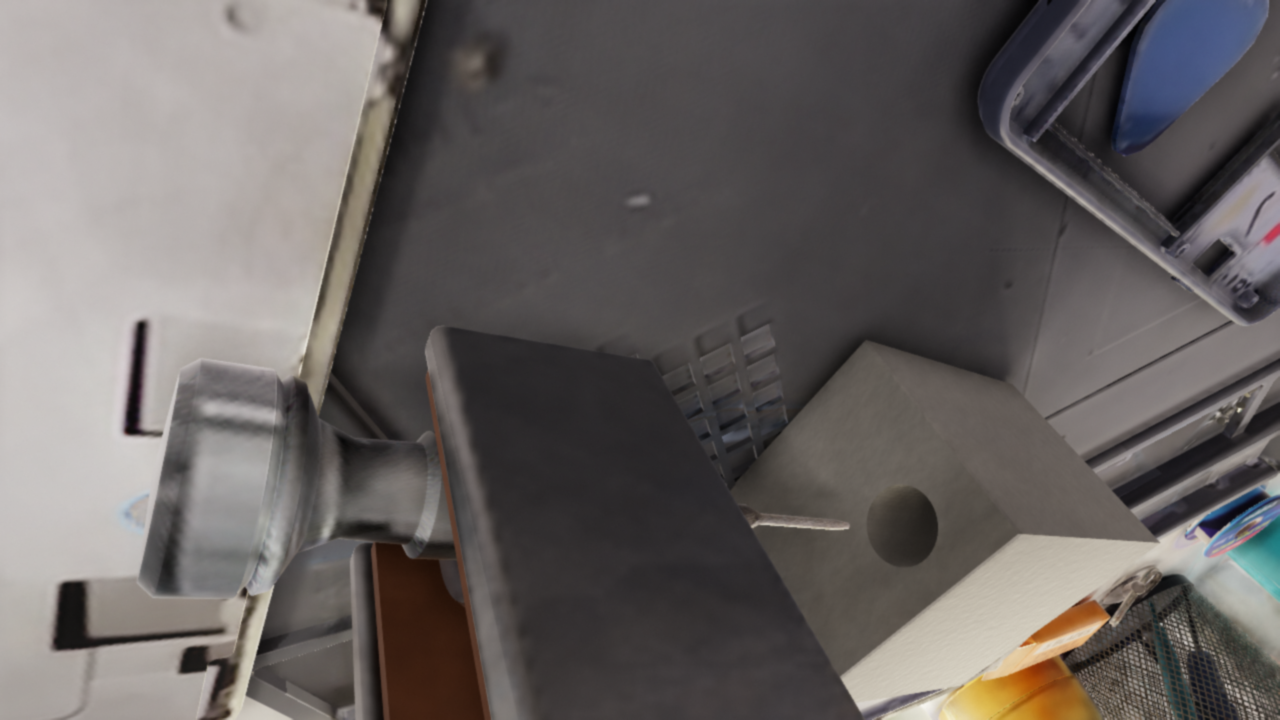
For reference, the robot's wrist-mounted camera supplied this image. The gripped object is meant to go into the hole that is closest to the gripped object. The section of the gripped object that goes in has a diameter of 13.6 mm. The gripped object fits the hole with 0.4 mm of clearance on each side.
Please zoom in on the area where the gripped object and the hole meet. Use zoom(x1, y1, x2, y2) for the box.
zoom(670, 310, 1080, 720)
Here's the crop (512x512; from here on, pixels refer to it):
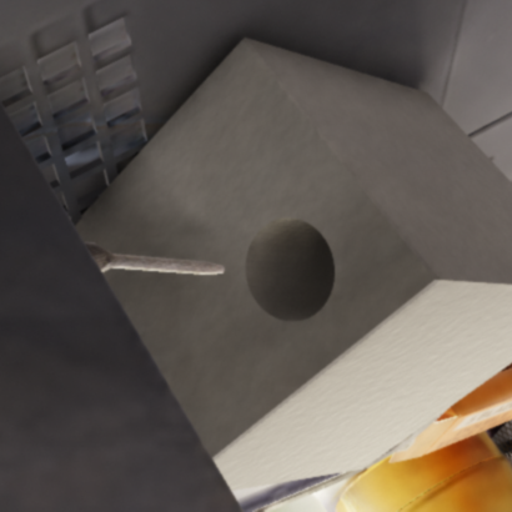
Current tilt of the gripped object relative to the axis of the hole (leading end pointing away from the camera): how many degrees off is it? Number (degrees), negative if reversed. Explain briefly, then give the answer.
If it were straight, the gripped object would be seen about 36° from end-on
It's seen about 43° from end-on
Its rear end leans 43 - 36 = 7° farther from the camera, so its leading end points closer to the camera
Final answer: -7
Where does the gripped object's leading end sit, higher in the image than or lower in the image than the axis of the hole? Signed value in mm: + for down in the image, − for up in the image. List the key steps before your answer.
Leading end at (223, 269), hole at (288, 269)
Gap along the axis ≈ 21.4 mm
Pushed straight in, it lands at (318, 275)
Its miss has a component of 4.3 px down in the image
Scale that way ≈ 7.32 px/mm
Offset = 4.3 / 7.32 = 0.6 mm
Final answer: 0.6
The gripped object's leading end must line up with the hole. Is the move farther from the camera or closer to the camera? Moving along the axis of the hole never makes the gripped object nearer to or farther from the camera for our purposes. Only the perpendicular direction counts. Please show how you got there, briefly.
Leading end at (223, 269), hole at (288, 269)
Gap along the axis ≈ 21.4 mm
Pushed straight in, it lands at (318, 275)
Its miss has a component of 30.3 px closer to the camera
Scale that way ≈ 6.45 px/mm
Offset = 30.3 / 6.45 = 4.7 mm
Final answer: farther
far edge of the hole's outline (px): (245, 266)
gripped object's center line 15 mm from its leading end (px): (132, 262)
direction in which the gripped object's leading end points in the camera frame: [0.84, 0.17, 0.51]
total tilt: 7°
